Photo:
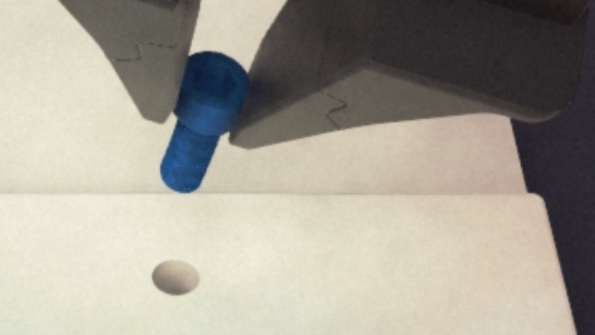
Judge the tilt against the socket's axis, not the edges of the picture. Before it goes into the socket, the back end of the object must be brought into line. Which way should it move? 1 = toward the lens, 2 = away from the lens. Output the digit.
2

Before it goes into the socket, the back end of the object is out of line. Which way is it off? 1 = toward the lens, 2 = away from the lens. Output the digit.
1

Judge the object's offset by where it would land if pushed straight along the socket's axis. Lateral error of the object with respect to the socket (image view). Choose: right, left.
Left

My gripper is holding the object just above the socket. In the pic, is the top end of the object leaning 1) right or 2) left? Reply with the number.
1

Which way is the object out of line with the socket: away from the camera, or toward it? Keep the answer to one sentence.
It is out of line toward the camera.

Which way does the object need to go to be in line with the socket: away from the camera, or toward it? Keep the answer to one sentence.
It needs to go away from the camera.

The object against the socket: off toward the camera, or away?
toward the camera
